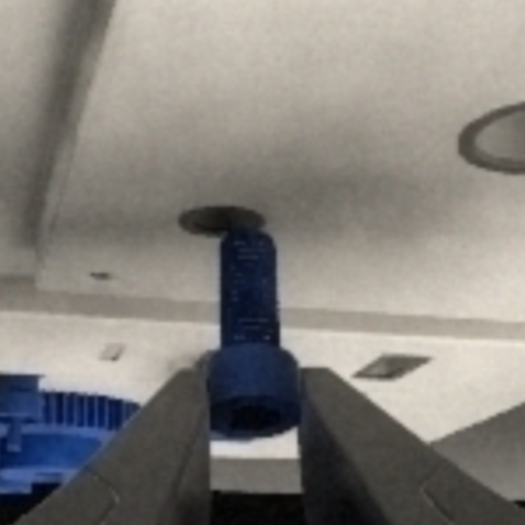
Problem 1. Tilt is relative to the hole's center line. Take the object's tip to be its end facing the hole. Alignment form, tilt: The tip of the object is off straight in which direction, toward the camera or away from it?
The tip is off straight by 17° away from the camera.
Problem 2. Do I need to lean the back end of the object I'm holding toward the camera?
No.
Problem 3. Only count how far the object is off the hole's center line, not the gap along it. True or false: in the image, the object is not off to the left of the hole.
True
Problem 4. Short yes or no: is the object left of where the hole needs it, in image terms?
No
